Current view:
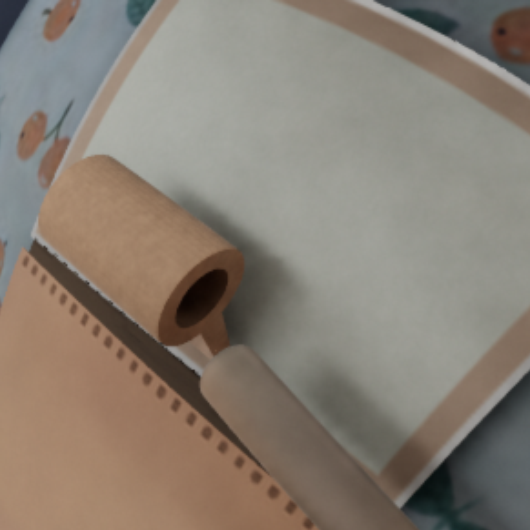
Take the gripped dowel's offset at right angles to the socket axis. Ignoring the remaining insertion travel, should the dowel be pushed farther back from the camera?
Yes.
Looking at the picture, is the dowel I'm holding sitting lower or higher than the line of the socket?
lower
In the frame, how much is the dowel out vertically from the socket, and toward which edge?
9.5 mm, toward the bottom edge
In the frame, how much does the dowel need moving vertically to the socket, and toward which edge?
9.5 mm, toward the top edge
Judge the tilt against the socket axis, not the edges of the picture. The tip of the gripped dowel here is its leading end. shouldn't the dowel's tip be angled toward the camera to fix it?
yes
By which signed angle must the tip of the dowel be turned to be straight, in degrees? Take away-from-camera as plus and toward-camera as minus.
-9°
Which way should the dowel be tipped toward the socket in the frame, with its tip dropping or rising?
dropping
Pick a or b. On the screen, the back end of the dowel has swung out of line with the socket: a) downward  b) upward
a
